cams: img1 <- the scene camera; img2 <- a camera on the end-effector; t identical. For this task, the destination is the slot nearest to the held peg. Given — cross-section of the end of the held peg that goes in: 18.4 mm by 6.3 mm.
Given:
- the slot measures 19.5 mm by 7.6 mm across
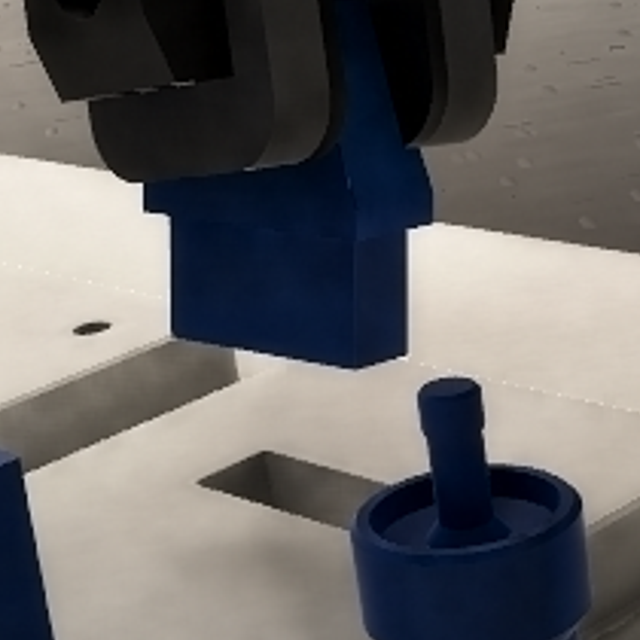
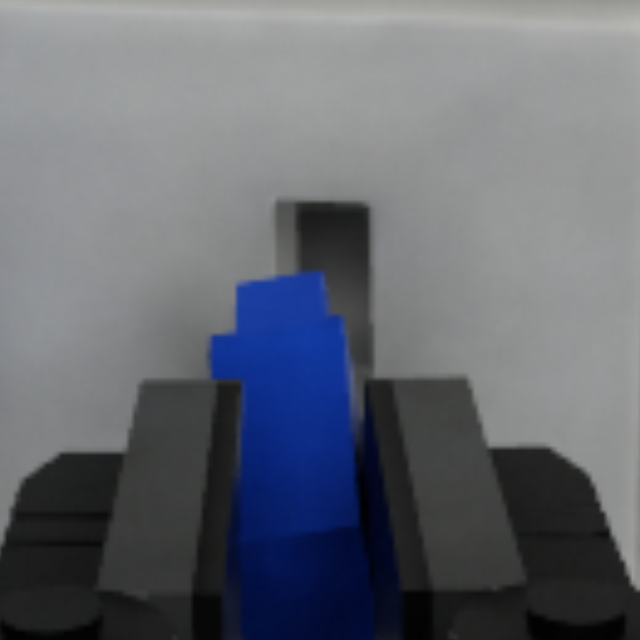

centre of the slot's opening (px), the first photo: x=309, y=488
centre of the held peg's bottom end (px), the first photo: x=287, y=345
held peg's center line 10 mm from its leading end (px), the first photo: x=285, y=215
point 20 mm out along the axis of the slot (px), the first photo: x=271, y=241
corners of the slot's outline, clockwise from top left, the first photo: x=192, y=482, x=265, y=448, x=433, y=495, x=359, y=533
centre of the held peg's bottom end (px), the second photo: x=301, y=387
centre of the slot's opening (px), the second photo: x=323, y=316
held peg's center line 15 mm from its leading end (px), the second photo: x=303, y=498
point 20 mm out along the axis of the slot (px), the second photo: x=280, y=447
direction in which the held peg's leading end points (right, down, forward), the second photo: [-0.03, -0.37, 0.93]
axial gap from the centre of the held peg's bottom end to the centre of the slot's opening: 11.6 mm
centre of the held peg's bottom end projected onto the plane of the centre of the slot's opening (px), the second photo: x=325, y=314
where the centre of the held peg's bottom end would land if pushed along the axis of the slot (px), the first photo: x=309, y=487
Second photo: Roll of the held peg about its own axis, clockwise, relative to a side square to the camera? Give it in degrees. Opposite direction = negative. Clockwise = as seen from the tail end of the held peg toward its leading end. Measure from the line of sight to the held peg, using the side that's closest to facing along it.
-8.9
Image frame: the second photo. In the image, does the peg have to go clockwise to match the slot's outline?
Yes.
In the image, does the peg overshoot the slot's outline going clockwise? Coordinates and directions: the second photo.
No.
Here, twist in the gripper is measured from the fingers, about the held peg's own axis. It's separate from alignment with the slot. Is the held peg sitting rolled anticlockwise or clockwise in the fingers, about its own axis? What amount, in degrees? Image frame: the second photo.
9.6° anticlockwise
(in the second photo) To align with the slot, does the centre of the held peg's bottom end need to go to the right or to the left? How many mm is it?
0.0 mm
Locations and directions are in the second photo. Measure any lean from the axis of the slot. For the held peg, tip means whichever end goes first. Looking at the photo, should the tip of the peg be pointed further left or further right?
It should be pointed further right.
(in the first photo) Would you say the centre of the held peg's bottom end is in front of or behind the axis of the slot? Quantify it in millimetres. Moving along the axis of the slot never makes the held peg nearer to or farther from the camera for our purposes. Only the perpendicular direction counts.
0.2 mm behind
